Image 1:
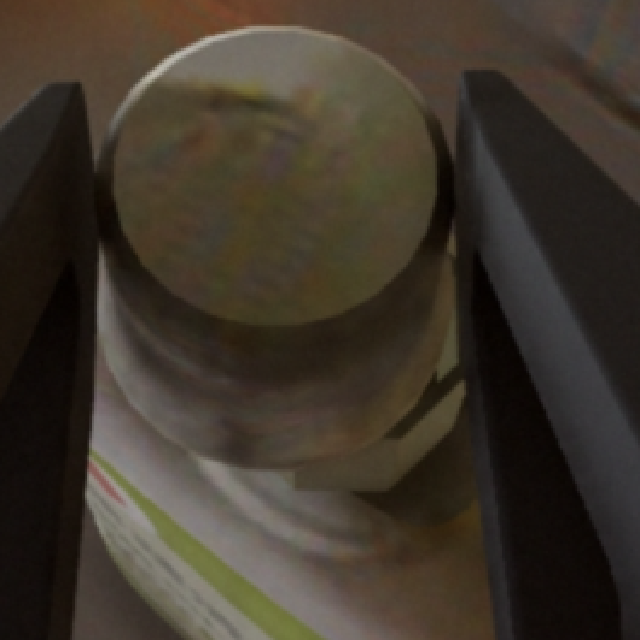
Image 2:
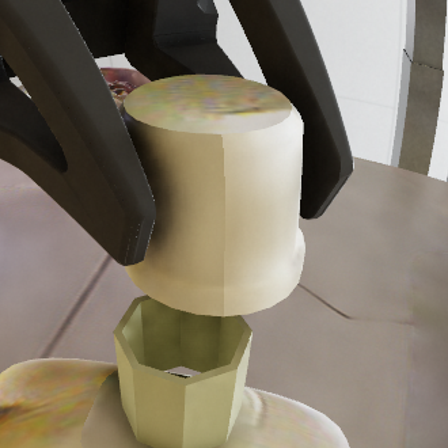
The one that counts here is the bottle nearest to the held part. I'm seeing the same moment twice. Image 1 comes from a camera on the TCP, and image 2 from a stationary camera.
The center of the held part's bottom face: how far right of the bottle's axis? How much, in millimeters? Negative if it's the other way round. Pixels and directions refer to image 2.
4.9
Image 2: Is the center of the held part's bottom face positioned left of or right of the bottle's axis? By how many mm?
4.9 mm right
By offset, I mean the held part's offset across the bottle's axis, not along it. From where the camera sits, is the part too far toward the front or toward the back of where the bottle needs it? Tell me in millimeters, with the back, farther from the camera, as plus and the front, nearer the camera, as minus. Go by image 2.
+5.6 mm
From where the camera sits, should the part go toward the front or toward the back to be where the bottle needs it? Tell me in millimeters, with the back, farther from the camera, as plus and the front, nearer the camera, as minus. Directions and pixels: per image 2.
-5.6 mm
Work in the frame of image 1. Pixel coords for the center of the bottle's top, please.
[348, 318]
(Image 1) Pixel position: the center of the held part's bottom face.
[272, 300]
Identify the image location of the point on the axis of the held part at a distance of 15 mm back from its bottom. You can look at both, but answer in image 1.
[273, 234]
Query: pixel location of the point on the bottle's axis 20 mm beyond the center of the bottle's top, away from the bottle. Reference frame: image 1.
[357, 240]
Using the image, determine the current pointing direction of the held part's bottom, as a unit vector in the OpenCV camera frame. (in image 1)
[0.04, 0.36, 0.93]
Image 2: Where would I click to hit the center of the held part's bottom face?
[212, 253]
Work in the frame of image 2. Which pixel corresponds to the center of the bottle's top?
[183, 330]
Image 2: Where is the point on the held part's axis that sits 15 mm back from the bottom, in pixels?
[211, 172]
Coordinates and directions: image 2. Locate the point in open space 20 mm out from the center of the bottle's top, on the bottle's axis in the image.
[181, 234]
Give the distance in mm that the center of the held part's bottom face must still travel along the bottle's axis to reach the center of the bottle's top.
12.7 mm
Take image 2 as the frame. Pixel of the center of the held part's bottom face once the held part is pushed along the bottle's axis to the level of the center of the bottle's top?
[211, 310]
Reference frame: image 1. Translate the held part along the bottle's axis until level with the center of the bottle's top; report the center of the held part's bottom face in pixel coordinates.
[272, 345]
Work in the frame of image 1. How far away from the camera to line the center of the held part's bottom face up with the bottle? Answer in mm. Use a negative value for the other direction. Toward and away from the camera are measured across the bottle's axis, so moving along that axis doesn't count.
3.1
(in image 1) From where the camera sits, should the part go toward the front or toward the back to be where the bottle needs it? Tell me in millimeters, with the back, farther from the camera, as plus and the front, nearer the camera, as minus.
+3.1 mm
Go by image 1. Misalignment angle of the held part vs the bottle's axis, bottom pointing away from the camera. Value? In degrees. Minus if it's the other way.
-0.8
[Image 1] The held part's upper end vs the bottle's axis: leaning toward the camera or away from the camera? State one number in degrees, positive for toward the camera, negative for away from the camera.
-0.8
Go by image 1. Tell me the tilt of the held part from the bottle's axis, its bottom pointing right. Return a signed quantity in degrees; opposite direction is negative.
-0.6
